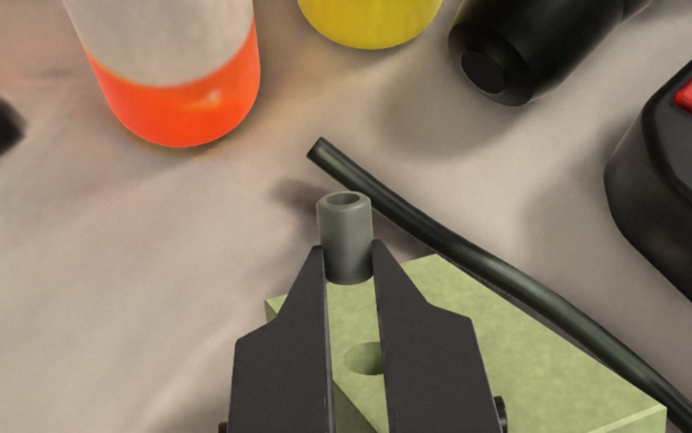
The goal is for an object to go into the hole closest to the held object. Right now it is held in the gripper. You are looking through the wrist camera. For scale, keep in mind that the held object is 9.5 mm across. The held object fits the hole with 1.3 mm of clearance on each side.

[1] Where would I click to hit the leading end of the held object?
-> (349,275)
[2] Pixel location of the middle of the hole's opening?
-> (374,357)
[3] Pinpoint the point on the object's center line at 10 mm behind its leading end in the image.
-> (345,224)
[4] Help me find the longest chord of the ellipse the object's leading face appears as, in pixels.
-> 53
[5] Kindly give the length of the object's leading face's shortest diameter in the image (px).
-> 22
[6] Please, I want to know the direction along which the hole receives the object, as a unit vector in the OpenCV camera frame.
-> [0.08, 0.93, 0.36]
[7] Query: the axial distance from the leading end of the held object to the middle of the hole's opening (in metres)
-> 0.0187
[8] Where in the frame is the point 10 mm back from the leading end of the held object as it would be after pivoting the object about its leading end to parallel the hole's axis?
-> (345,224)
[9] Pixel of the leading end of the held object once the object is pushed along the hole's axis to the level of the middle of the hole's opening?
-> (357,364)
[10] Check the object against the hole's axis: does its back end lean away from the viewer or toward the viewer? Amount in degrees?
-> 1° away
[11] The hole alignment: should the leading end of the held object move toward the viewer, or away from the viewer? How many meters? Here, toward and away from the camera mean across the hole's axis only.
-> 0.0018 m away
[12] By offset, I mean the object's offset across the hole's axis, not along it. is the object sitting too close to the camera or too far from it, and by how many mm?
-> too close to the camera, 1.8 mm
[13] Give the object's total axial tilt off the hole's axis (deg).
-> 1
